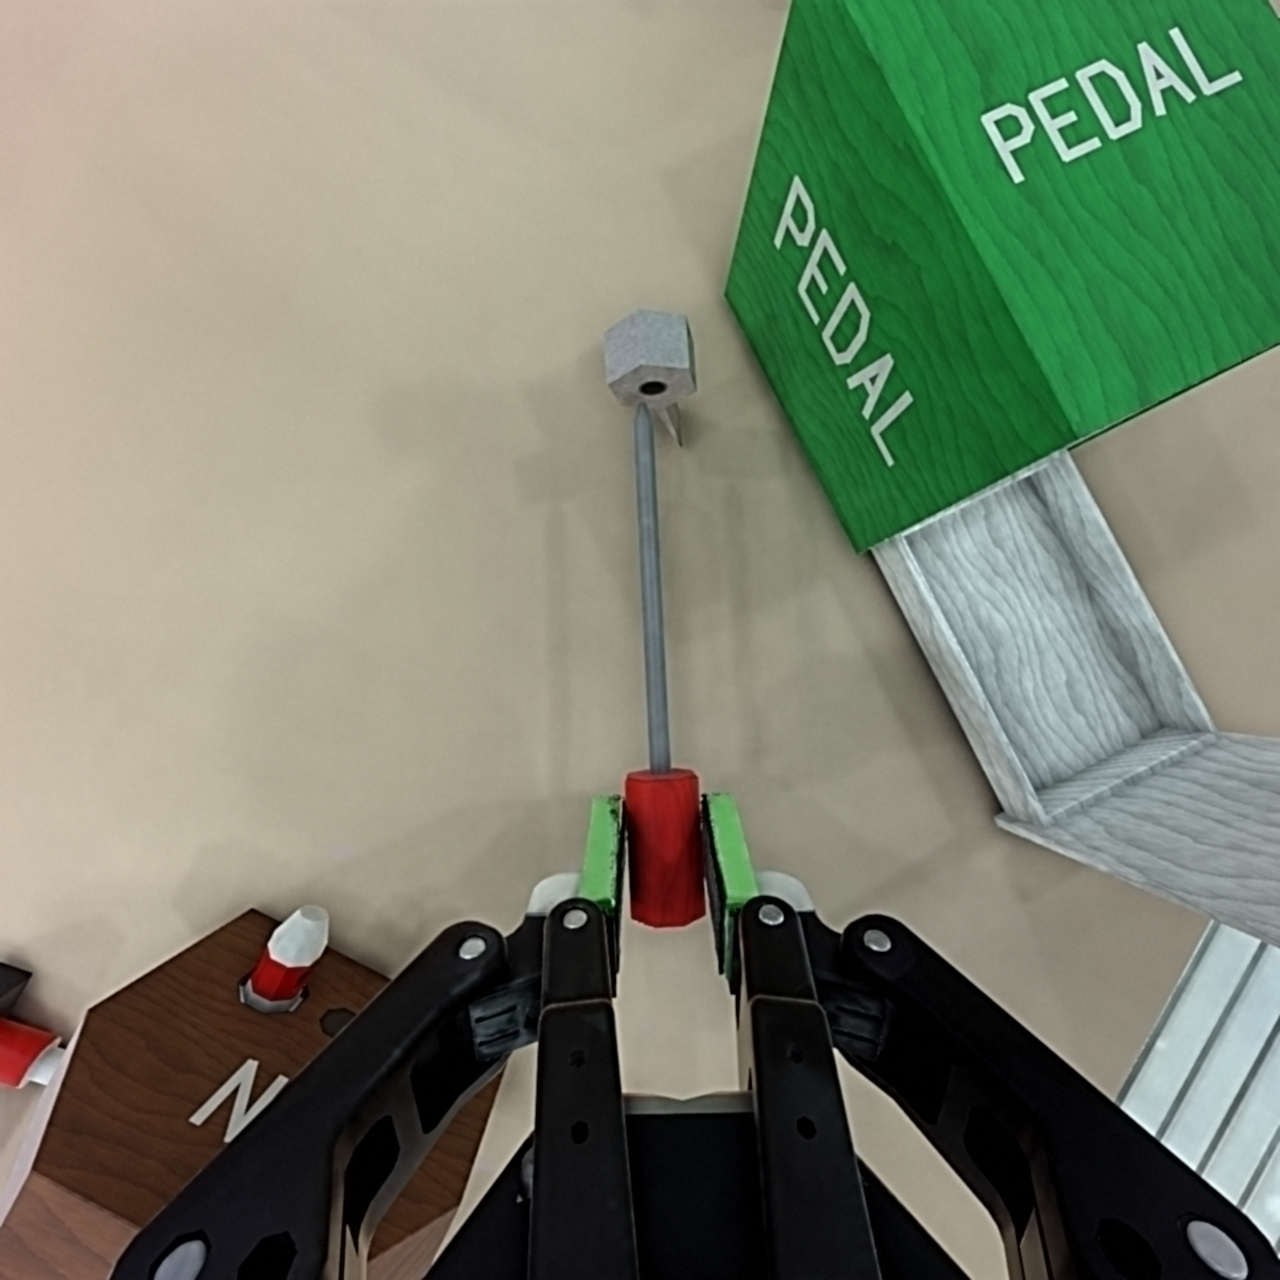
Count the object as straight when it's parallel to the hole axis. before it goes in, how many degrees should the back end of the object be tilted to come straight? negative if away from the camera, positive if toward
-2°
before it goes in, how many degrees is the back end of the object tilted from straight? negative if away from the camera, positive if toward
+2°
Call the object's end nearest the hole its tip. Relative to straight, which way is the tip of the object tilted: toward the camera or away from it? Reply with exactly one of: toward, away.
away
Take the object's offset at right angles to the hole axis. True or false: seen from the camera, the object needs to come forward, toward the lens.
True
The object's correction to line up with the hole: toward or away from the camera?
Toward
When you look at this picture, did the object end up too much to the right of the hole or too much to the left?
left
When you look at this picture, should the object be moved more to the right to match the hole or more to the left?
right
